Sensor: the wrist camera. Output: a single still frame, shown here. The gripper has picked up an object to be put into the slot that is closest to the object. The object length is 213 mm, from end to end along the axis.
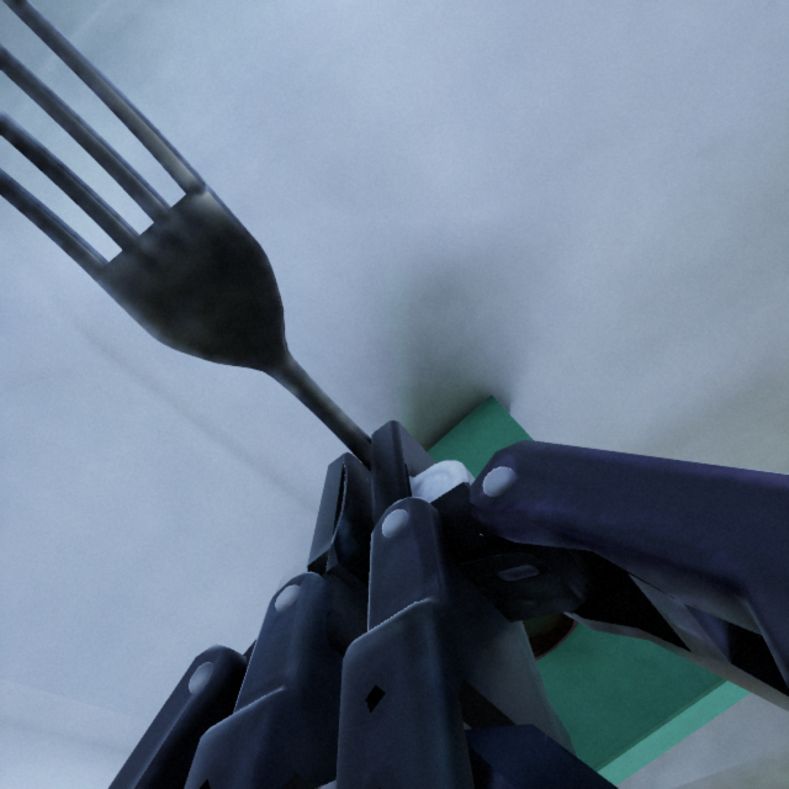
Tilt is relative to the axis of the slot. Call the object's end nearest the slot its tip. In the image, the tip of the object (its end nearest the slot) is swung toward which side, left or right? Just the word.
left

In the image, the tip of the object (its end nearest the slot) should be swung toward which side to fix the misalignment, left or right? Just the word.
right

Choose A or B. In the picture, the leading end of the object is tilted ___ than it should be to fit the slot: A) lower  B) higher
A

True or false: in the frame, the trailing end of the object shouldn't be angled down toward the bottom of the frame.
False

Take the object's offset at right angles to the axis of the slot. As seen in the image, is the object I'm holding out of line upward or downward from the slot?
upward

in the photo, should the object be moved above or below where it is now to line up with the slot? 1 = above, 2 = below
2

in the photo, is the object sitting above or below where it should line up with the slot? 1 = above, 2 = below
1

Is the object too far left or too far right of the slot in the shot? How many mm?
Right, 2.6 mm

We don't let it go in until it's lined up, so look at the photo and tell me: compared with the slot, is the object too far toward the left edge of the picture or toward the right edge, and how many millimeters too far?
Toward the right edge, 2.6 mm
